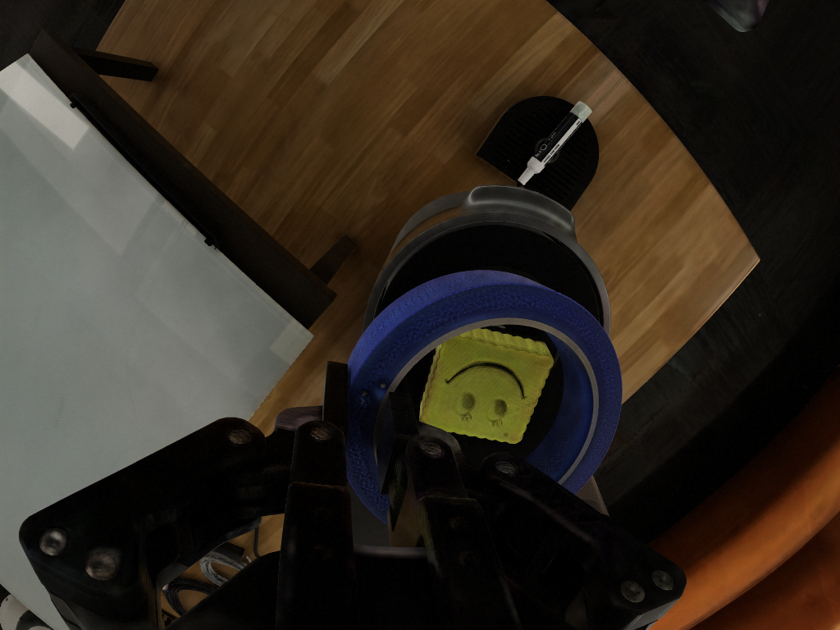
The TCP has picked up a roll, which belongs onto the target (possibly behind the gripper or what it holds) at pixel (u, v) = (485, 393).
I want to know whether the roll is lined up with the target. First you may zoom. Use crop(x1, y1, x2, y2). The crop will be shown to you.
crop(280, 70, 710, 500)
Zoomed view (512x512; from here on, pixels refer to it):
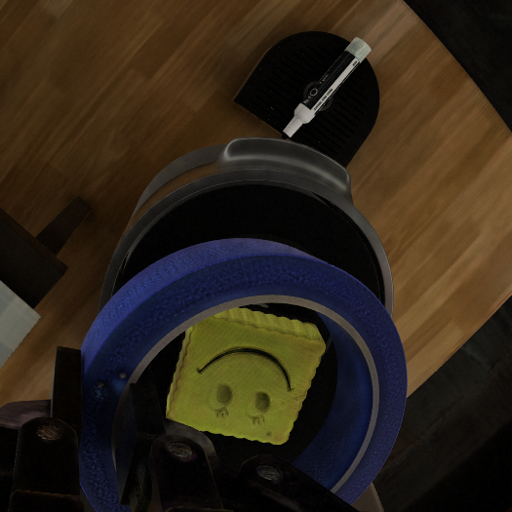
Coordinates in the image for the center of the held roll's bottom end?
(231, 396)
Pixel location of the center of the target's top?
(244, 385)
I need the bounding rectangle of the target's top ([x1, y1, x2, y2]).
[162, 310, 329, 447]
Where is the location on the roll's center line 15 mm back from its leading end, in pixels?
(245, 418)
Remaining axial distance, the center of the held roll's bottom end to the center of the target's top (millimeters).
24.5 mm
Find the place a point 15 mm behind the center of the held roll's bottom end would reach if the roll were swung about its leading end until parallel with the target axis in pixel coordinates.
(235, 423)
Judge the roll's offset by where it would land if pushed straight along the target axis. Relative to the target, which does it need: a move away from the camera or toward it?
away
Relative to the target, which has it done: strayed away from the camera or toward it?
toward
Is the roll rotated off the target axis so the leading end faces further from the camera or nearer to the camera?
further
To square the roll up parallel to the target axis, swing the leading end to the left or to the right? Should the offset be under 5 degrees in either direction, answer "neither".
right
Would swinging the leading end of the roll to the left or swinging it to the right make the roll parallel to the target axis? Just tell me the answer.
right
